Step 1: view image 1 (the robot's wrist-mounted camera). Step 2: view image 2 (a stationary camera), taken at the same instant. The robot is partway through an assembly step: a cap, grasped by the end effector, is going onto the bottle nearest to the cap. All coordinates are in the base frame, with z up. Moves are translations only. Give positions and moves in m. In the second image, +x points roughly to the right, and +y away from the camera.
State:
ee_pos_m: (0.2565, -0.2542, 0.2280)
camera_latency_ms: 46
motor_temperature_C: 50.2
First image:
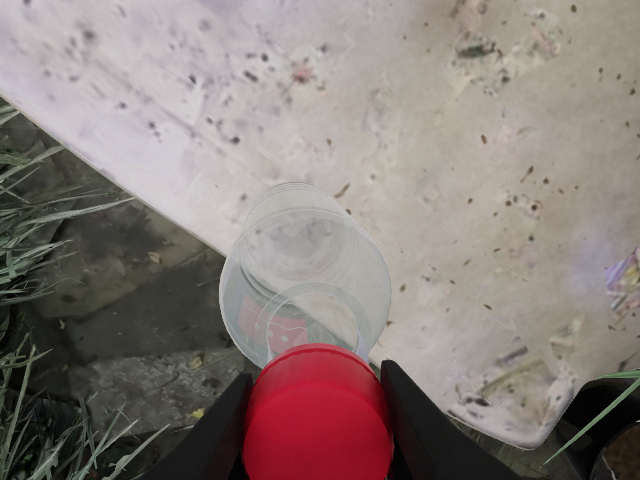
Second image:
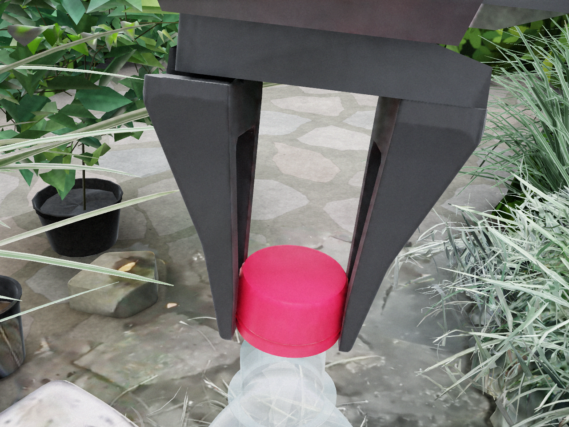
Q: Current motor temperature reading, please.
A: 50.2 C
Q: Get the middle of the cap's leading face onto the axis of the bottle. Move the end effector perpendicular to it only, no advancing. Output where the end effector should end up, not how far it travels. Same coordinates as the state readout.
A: (0.2548, -0.2616, 0.2280)
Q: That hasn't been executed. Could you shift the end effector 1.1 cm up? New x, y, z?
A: (0.2565, -0.2542, 0.2390)
